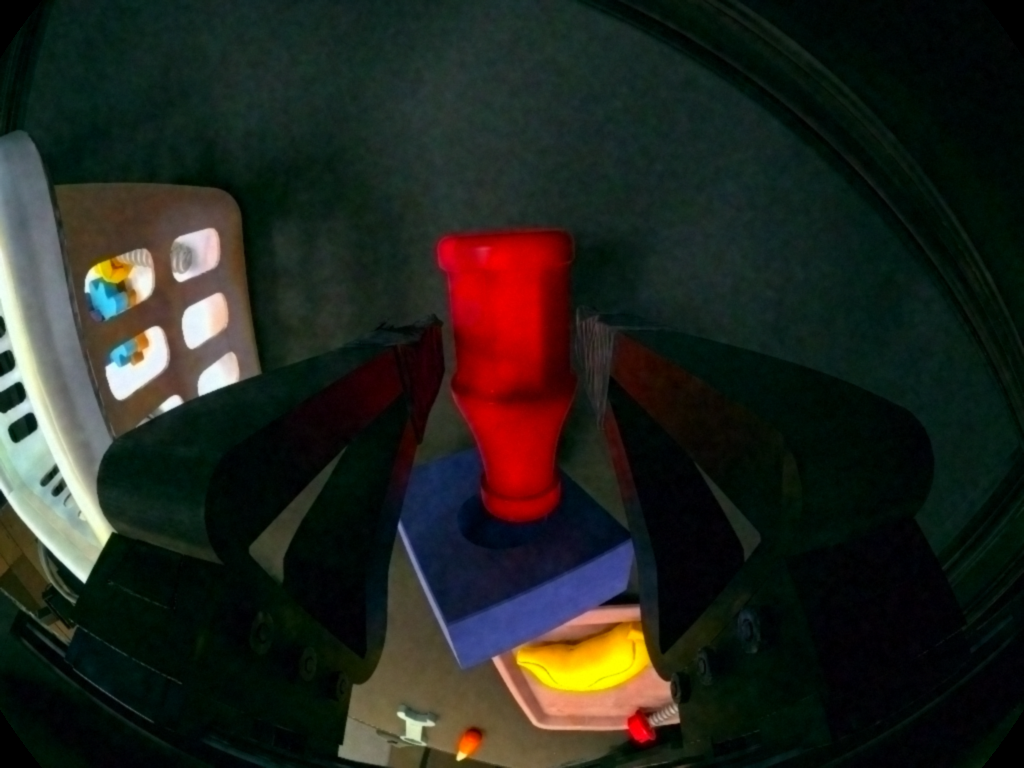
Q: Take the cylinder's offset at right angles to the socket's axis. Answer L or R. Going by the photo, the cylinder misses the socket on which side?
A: R

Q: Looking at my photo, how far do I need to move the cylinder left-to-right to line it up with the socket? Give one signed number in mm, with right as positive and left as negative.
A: -6 mm

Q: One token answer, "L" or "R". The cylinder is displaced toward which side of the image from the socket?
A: R

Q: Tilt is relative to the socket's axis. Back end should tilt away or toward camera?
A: toward
